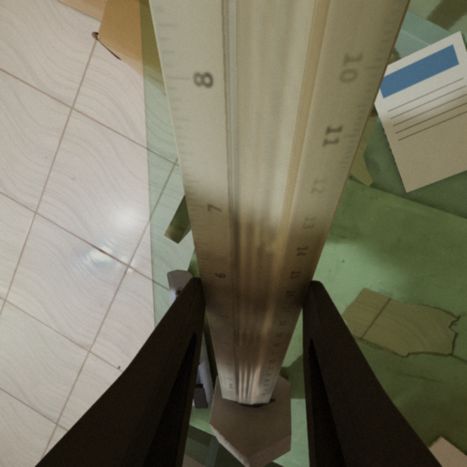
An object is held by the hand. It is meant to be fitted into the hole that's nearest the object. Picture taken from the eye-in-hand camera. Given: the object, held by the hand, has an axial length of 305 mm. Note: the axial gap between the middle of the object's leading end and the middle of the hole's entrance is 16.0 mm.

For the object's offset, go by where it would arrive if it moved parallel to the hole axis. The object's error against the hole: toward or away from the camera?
Toward

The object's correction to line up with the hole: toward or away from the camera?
Away

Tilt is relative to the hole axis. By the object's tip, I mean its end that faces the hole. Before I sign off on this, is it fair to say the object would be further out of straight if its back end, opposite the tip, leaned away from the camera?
No

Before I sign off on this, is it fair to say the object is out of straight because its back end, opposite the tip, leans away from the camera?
No

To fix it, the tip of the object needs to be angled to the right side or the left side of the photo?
It needs to be angled to the right side.

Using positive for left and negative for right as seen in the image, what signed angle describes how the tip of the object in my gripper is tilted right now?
4°

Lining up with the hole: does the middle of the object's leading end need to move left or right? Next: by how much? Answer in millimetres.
4 mm right

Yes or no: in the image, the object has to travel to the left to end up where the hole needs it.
No
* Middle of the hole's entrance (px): (250, 401)
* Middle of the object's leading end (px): (245, 401)
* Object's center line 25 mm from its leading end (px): (246, 392)
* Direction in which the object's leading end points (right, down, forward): [0.02, 0.67, 0.74]
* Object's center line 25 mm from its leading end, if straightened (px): (241, 386)
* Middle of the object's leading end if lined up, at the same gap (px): (249, 393)
